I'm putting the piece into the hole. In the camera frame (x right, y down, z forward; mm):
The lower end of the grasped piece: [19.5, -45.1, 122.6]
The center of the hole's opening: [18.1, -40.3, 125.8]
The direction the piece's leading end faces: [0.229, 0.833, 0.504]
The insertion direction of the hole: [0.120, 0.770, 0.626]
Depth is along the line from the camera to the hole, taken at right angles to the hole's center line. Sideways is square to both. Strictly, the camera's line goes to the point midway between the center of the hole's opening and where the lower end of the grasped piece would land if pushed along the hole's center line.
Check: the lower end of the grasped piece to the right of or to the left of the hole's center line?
right
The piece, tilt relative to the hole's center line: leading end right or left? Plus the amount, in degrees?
7° right
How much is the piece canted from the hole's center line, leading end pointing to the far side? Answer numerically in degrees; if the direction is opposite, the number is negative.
-7
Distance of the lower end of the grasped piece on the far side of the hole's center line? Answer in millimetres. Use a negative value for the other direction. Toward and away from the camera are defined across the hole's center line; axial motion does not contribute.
0.8
